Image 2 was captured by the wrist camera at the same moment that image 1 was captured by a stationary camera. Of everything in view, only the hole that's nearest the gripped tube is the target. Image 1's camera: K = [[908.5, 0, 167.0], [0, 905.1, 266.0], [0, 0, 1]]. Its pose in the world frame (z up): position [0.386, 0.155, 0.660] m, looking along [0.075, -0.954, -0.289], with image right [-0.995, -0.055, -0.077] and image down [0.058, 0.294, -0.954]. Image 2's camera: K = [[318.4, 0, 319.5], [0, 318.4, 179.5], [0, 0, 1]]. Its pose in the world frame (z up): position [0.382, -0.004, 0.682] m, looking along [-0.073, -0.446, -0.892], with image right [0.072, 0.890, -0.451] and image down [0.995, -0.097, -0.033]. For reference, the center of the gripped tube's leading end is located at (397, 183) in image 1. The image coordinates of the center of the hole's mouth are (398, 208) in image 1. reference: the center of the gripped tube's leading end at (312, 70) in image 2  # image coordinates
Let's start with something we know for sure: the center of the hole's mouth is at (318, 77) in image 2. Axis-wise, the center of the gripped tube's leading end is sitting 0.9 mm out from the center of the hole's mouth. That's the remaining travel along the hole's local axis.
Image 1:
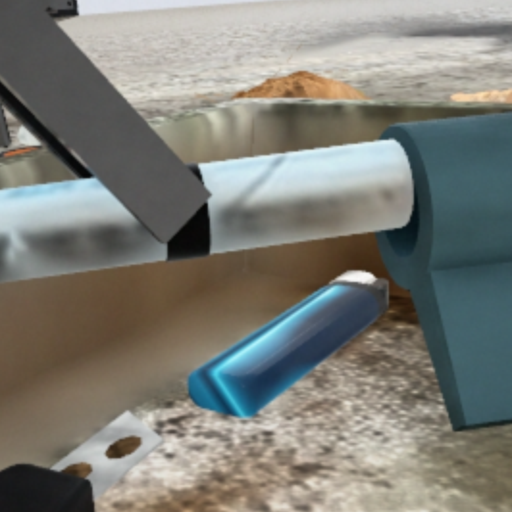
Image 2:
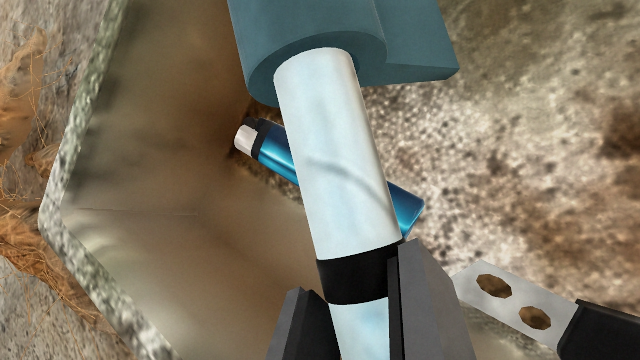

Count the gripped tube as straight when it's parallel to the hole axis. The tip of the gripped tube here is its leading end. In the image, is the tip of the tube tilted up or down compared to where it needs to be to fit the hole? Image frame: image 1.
up
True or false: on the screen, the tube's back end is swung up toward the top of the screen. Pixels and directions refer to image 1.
False
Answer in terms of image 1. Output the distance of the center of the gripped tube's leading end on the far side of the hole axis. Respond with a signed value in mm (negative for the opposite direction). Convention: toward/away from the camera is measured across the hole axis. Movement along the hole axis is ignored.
-2.6
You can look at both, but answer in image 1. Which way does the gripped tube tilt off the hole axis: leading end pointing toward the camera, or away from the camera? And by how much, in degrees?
Toward, 1 deg
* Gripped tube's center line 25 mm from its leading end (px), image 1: (282, 199)
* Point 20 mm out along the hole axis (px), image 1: (308, 218)
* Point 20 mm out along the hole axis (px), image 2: (338, 151)
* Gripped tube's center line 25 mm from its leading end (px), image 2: (339, 172)
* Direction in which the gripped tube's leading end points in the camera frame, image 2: [-0.25, -0.96, 0.12]
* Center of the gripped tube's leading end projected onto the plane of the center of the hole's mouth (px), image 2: (311, 66)
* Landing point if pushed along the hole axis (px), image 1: (400, 182)
